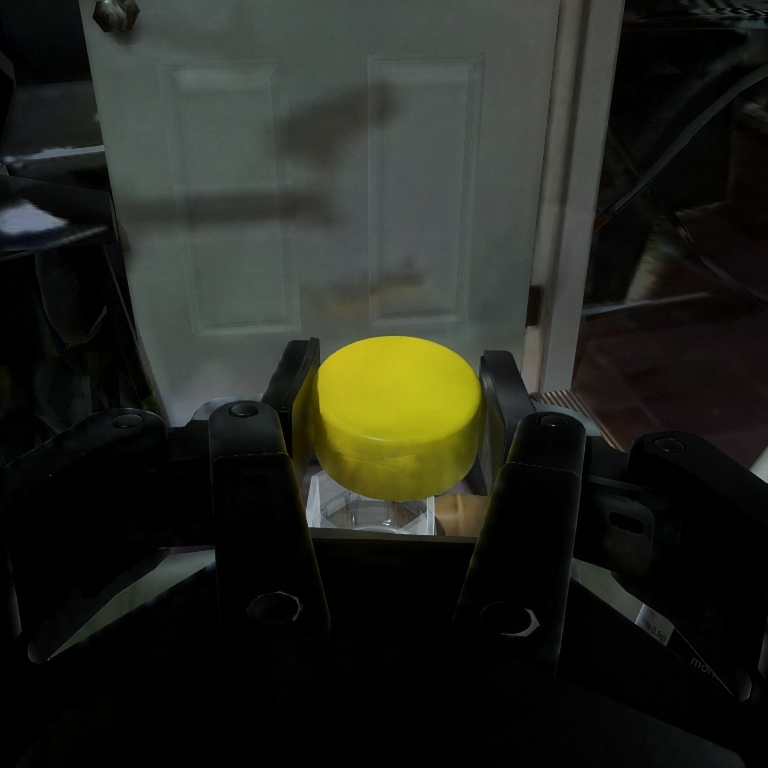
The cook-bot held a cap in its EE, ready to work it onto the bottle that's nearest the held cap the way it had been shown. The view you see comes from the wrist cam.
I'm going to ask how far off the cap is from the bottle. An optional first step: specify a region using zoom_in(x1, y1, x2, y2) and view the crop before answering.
zoom_in(190, 310, 550, 670)
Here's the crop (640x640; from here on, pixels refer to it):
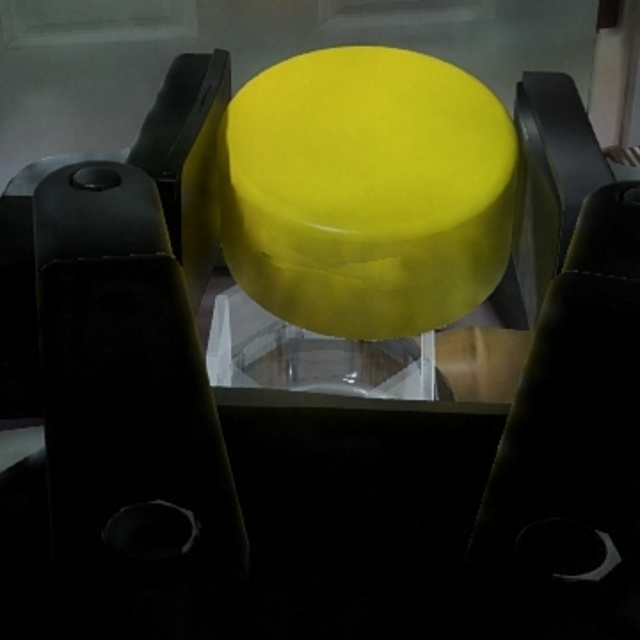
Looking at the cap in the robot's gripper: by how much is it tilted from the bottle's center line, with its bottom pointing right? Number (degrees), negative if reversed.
-1
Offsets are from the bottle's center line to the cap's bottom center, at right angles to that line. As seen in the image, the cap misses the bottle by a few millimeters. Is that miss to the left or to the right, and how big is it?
To the right, 5.2 mm
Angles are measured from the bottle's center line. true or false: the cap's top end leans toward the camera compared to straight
true
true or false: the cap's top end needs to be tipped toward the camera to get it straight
false
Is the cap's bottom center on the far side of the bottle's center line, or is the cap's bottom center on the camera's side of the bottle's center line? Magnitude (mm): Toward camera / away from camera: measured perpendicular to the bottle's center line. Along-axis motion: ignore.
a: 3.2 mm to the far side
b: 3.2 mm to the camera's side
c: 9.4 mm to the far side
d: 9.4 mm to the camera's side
a
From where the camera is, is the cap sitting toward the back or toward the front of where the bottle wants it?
back
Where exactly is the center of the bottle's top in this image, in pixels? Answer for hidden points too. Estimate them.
[322, 325]
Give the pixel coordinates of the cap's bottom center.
[365, 235]
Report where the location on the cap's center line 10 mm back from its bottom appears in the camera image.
[367, 172]
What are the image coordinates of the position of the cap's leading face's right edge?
[510, 236]
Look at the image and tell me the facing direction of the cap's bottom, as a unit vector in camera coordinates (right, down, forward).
[-0.01, 0.78, 0.63]
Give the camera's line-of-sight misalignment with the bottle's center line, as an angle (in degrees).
50
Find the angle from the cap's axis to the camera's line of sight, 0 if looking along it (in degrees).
47
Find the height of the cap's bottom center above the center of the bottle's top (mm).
11.3
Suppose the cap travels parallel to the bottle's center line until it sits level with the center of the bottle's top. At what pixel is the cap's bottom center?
[365, 309]
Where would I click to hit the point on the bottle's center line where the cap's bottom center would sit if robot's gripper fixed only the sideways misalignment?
[321, 252]
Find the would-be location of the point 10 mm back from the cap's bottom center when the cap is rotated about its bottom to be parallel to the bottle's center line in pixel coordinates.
[366, 166]
